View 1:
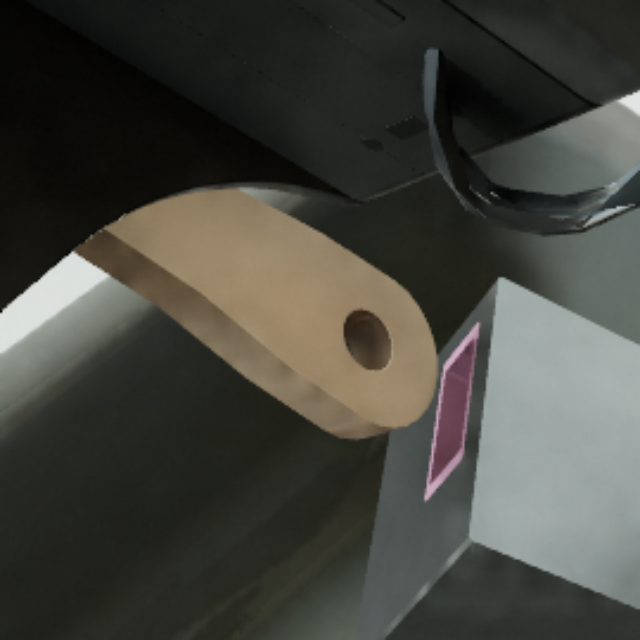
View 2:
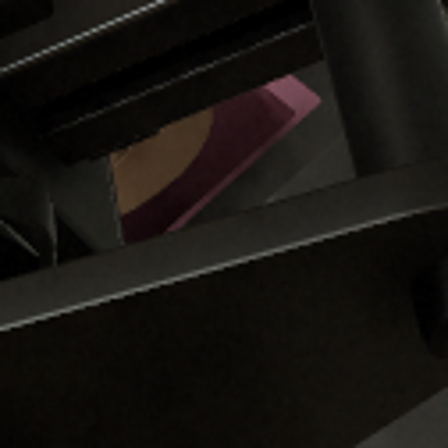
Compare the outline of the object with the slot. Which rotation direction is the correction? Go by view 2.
Counterclockwise
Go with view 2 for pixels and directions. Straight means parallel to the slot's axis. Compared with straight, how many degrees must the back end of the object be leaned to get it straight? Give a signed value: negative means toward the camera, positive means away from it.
+21°
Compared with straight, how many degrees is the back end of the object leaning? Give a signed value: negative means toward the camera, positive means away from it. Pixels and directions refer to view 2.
-21°
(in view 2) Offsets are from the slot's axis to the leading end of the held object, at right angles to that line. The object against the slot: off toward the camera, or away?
toward the camera
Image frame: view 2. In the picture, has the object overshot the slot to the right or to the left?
It has overshot to the left.
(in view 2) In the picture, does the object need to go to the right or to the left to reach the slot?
It needs to go to the right.
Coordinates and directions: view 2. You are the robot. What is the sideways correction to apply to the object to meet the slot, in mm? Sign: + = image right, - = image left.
+2.8 mm
